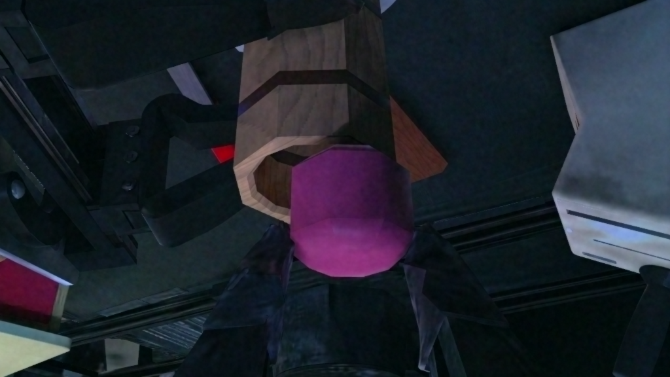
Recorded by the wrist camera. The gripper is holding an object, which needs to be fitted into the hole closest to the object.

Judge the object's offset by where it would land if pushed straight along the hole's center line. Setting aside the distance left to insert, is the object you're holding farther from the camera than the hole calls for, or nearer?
Nearer

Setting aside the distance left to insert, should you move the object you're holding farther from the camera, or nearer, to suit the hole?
Farther

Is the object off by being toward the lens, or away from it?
Toward the lens, 16 mm.

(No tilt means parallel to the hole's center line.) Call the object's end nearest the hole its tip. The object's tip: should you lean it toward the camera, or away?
away

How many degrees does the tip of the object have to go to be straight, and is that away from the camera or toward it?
5°, away from the camera

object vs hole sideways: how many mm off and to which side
8 mm, right

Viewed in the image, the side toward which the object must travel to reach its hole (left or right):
Left
